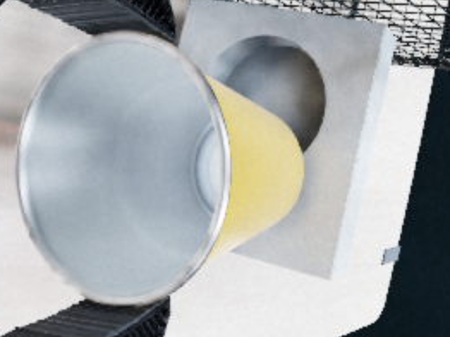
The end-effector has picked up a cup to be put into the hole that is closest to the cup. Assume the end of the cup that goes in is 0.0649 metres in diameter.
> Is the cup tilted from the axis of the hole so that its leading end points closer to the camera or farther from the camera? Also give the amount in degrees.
0°
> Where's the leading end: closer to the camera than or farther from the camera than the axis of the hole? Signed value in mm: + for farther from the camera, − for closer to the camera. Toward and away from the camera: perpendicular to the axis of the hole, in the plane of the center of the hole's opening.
0
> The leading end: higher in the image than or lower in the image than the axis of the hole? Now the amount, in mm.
34 mm lower
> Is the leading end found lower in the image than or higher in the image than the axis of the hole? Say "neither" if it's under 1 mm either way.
Lower
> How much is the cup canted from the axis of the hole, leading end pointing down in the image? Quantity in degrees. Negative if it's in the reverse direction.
0
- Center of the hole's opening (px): [259, 102]
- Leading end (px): [246, 169]
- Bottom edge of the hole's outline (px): [248, 170]
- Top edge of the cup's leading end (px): [256, 109]
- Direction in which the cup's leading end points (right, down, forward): [0.20, 0.05, 0.98]
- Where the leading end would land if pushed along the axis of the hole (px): [248, 169]
